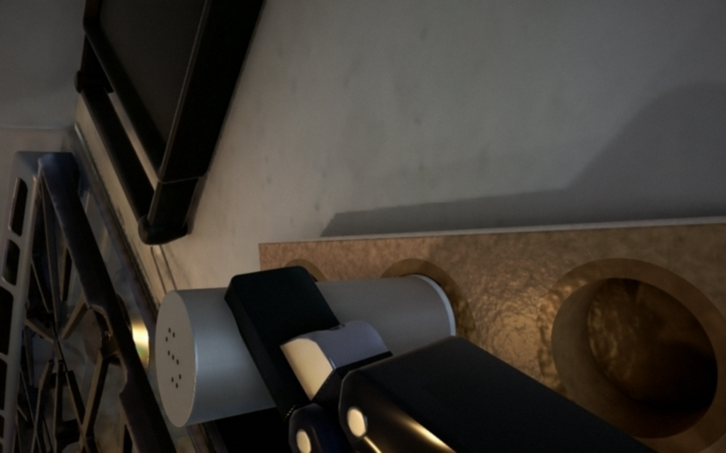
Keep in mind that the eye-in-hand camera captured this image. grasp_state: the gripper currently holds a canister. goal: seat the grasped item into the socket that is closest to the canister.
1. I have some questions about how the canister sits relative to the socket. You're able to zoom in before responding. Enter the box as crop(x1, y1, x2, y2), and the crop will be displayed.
crop(100, 23, 530, 453)
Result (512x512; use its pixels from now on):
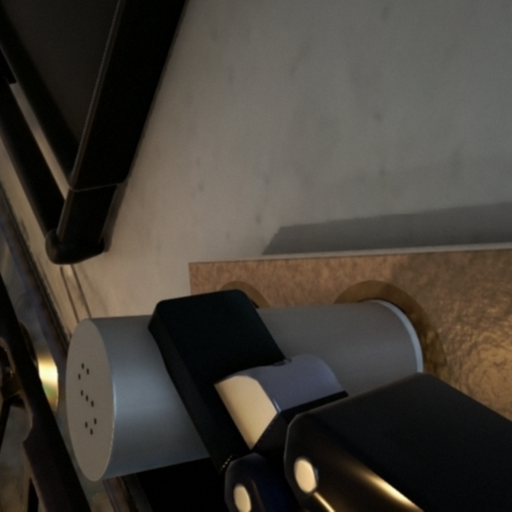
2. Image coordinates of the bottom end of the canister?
[380, 359]
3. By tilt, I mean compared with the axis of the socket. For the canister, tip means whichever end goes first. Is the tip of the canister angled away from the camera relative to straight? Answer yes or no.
no
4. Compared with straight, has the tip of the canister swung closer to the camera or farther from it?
closer
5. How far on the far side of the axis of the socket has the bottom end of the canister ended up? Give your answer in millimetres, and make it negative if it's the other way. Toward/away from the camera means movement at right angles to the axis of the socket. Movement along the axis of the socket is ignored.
-5
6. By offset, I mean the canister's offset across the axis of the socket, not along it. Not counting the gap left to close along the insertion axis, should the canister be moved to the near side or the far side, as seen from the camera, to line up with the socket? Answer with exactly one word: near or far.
far
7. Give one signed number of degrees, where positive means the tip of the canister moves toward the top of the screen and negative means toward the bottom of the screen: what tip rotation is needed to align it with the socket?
6
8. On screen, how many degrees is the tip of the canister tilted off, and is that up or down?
6°, down
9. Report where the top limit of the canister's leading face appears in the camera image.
[367, 301]
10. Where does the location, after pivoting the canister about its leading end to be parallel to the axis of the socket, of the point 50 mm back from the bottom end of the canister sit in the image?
[230, 402]
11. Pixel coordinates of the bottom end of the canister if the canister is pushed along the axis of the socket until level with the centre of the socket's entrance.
[388, 356]
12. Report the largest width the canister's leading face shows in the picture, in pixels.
121 px
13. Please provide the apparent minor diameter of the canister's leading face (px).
79 px
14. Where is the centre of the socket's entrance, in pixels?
[379, 364]
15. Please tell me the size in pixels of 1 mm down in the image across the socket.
3.6
